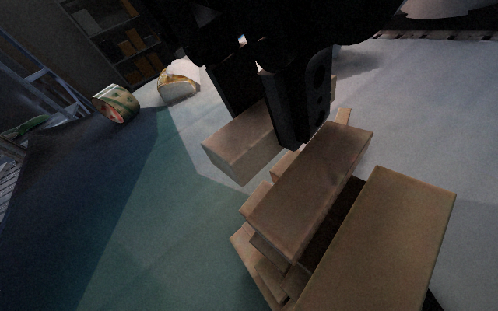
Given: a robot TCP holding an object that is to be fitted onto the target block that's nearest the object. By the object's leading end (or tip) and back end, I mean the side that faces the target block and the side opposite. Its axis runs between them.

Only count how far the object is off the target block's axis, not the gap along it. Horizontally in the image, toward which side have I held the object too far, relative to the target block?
The left.
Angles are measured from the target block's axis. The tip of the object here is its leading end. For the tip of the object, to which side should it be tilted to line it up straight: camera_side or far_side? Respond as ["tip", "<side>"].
["tip", "far_side"]
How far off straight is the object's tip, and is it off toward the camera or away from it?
5°, toward the camera
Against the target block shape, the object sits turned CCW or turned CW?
CW
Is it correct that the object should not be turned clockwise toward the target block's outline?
Yes
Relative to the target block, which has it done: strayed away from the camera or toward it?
away
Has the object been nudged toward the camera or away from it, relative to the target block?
Away from it
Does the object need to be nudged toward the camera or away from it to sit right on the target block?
Toward it
